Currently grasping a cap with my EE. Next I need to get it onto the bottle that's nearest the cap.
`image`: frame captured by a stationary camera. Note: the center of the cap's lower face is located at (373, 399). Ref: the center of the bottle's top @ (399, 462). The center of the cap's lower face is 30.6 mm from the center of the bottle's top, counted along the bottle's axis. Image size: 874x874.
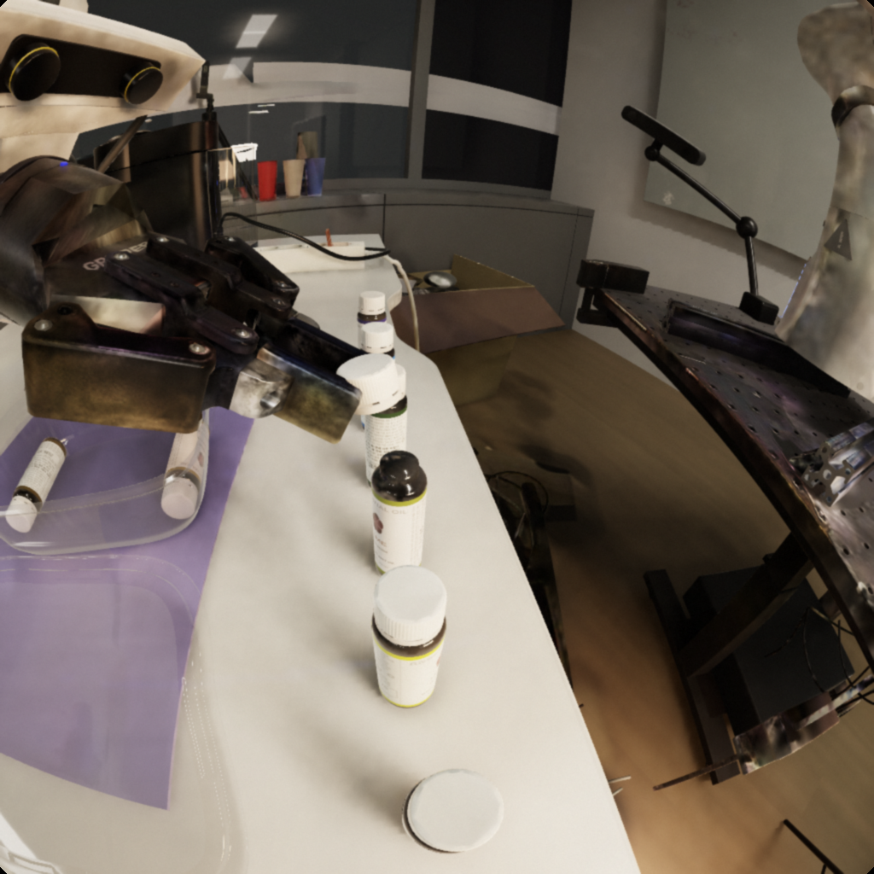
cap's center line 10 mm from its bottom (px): (366, 374)
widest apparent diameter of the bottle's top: 40 px
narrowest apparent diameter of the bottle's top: 25 px
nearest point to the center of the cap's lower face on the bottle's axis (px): (400, 398)
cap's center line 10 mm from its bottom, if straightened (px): (372, 375)
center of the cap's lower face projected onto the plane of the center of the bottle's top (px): (374, 464)

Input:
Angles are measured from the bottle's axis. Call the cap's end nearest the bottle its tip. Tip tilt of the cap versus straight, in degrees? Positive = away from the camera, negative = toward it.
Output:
-3°

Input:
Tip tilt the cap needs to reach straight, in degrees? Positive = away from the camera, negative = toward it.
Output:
+3°

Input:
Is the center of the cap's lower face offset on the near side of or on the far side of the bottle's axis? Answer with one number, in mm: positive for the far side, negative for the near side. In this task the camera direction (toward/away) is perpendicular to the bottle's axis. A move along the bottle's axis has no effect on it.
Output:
-0.8

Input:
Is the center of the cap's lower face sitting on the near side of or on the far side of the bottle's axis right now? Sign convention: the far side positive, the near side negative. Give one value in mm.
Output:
-0.8

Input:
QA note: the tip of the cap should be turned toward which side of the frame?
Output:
Left

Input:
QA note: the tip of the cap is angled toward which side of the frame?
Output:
Right
